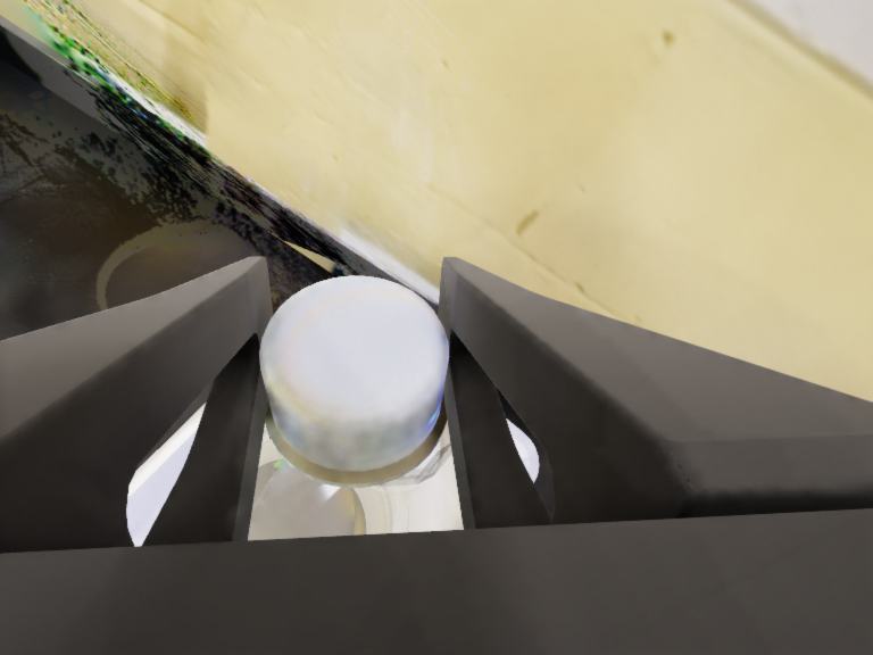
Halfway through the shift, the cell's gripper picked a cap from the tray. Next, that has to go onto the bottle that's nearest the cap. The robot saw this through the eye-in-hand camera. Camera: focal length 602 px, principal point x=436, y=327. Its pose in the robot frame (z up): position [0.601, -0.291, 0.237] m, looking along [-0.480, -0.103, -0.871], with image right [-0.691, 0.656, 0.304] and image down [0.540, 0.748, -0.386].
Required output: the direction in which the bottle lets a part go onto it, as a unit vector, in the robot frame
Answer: [0.00, 0.00, -1.00]

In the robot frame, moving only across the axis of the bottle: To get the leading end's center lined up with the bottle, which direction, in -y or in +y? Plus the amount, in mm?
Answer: +y, 9 mm

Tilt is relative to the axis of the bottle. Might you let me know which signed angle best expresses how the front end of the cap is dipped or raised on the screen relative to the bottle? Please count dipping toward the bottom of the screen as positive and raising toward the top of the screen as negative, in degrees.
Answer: +15°

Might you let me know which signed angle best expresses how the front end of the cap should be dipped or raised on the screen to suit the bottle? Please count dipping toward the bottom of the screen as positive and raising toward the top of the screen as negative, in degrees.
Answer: -15°

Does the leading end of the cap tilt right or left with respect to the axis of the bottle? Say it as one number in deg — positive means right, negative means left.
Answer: 12

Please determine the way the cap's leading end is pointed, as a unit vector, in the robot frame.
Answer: [0.02, 0.34, -0.94]

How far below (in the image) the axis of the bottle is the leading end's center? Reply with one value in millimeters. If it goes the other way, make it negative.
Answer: 5

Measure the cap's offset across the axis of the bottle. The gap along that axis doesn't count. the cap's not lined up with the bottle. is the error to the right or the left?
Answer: to the left

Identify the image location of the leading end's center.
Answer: x=357, y=402

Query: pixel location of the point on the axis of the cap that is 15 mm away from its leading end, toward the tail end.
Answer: x=356, y=352

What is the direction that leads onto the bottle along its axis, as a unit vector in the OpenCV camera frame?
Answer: [-0.30, 0.39, 0.87]

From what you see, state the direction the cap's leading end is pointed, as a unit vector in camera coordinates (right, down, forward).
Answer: [-0.08, 0.63, 0.77]

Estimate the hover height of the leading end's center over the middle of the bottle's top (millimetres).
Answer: 29 mm

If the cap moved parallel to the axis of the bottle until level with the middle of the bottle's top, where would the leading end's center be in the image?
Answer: x=332, y=438
